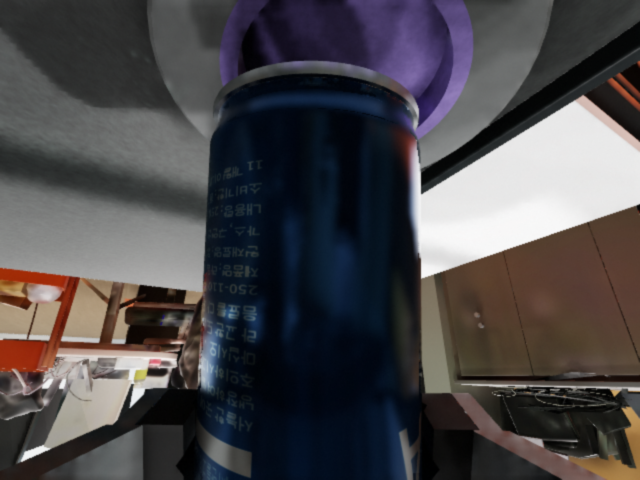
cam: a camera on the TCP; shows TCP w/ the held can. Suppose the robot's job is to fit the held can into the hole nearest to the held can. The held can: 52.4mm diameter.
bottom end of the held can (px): [316, 122]
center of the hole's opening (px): [343, 90]
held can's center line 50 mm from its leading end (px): [312, 313]
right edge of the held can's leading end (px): [415, 122]
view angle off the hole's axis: 41.4°
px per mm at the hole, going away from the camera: 3.0
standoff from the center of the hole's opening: 11.3 mm
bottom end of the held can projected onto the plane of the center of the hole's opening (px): [316, 90]

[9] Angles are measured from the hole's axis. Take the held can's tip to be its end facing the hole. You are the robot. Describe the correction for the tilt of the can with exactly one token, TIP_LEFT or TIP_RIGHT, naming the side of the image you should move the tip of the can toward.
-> TIP_LEFT

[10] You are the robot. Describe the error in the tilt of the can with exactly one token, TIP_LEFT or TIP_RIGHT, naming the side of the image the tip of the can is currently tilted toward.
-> TIP_RIGHT

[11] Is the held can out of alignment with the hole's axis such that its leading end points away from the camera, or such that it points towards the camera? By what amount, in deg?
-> towards, 18.8°
